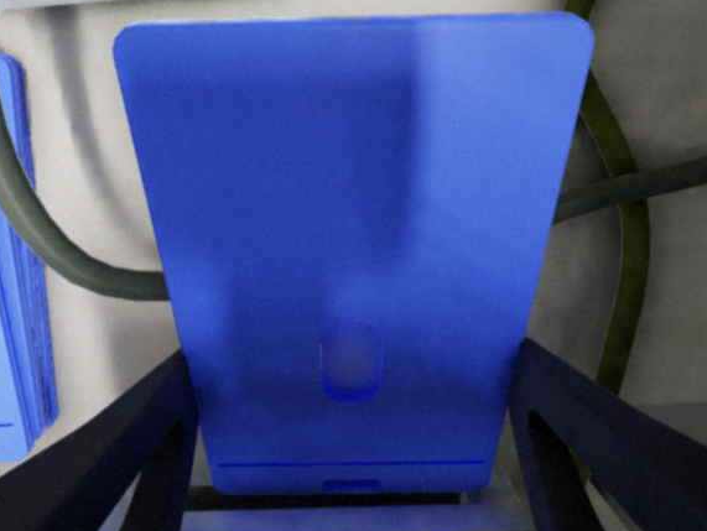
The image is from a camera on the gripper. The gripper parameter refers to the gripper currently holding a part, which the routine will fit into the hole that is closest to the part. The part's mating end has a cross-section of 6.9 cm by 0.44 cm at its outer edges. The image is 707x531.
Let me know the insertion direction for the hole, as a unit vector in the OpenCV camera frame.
[0.01, 0.97, 0.26]
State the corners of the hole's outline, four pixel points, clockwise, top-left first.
[183, 487], [460, 479], [470, 503], [174, 511]
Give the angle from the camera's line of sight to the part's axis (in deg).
34
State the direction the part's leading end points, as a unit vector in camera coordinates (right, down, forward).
[0.02, 0.83, 0.56]
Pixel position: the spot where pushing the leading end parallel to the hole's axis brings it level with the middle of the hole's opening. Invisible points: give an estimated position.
[351, 495]
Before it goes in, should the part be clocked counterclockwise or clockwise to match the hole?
counterclockwise
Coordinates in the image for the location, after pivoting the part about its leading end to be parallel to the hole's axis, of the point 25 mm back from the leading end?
[350, 399]
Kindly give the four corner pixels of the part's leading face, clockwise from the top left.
[226, 481], [475, 477], [479, 493], [223, 496]
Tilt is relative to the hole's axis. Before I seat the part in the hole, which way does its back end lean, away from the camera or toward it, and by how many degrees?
Toward the camera, by 19 degrees.
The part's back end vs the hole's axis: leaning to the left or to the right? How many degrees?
0°
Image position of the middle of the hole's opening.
[322, 494]
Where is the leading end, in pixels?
[351, 487]
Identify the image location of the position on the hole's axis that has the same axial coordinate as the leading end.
[322, 486]
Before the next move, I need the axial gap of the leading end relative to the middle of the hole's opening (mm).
2.6
